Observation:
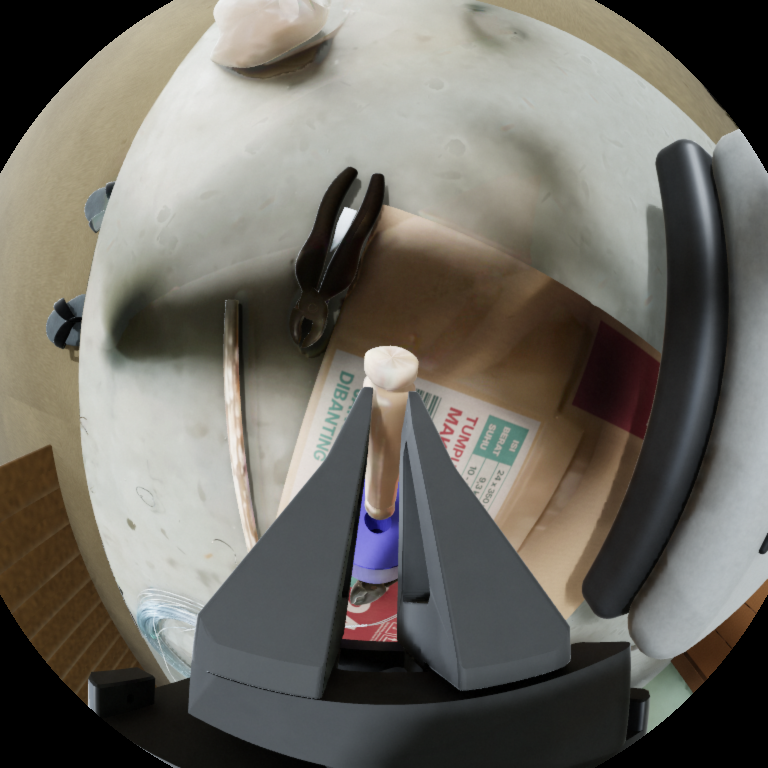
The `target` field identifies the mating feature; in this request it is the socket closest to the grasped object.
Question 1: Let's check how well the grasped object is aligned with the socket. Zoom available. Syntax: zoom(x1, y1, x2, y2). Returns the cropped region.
zoom(300, 410, 460, 570)
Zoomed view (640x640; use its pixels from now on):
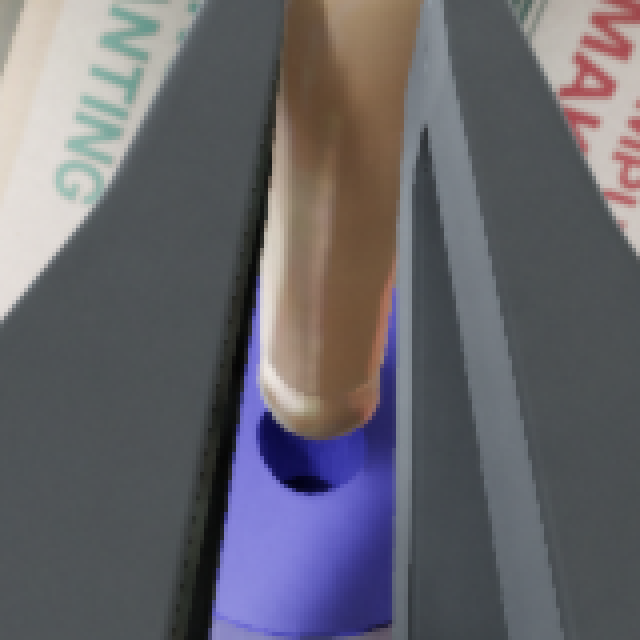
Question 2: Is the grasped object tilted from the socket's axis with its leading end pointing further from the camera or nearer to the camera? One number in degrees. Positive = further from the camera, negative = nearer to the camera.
-9
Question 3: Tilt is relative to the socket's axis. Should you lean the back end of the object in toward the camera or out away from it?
toward
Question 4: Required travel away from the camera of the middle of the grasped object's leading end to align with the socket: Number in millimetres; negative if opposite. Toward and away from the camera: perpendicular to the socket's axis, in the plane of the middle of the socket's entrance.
5.1
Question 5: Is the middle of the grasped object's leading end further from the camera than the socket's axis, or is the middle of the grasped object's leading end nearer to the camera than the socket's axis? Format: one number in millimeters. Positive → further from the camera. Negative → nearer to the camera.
-5.1
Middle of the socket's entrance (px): [311, 441]
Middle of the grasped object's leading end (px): [318, 389]
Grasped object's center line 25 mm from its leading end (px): [328, 265]
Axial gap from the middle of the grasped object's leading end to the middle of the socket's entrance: 32.3 mm
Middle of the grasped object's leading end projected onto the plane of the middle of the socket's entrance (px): [312, 474]
